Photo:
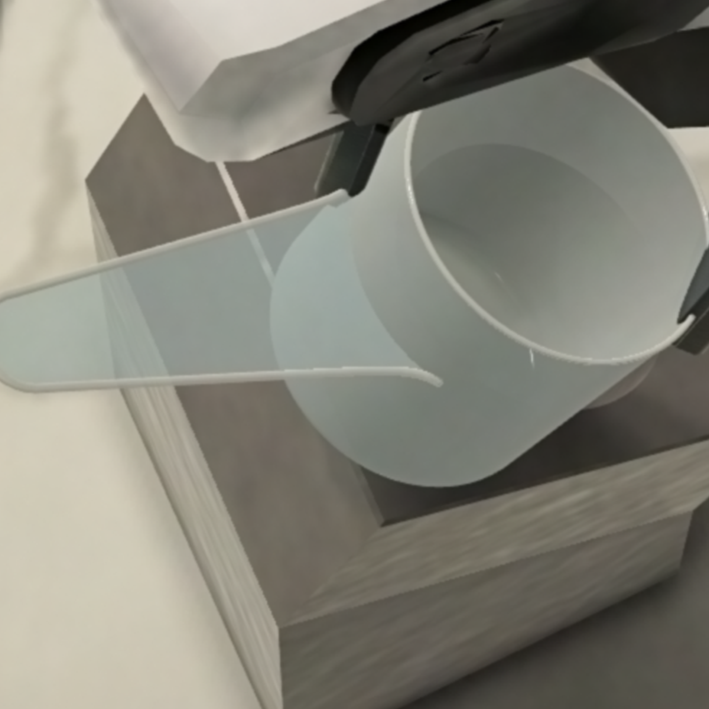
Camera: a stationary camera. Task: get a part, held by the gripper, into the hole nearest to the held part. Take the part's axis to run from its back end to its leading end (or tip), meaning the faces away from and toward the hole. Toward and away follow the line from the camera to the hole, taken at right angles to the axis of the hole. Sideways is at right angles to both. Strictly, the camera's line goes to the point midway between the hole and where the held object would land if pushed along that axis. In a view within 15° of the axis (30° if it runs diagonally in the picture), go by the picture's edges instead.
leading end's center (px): (403, 349)
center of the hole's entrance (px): (533, 274)
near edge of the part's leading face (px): (318, 439)
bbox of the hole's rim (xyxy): [395, 144, 665, 409]
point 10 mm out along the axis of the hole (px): (563, 242)
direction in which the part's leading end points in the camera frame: [-0.46, 0.44, 0.77]
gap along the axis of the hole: 7.8 mm
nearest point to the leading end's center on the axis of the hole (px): (556, 249)

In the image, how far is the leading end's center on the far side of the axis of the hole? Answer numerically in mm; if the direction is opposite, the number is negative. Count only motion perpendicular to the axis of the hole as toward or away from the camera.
-35.3

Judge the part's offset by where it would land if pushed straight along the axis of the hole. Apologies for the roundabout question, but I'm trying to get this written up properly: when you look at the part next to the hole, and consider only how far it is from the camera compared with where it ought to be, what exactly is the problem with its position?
It's too close to the camera

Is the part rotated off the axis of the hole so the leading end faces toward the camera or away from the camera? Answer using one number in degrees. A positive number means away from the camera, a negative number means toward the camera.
1.5

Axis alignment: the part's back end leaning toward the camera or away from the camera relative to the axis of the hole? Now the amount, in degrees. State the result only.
toward, 1.5°
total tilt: 3.3°
